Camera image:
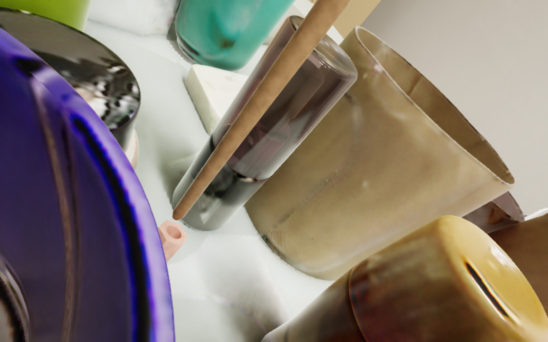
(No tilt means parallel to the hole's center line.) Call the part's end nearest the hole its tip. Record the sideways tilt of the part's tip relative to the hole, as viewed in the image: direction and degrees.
Right, 3.7°
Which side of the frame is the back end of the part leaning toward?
Left
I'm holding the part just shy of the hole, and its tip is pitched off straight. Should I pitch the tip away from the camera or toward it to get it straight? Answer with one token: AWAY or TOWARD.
TOWARD
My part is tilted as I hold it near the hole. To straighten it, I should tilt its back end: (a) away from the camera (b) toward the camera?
a
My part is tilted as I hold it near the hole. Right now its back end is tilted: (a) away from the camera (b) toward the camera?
b
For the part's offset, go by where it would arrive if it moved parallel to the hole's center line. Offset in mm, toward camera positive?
-4 mm
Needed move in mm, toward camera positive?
4 mm
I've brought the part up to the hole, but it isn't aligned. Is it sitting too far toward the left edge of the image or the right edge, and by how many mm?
The left edge, 3 mm
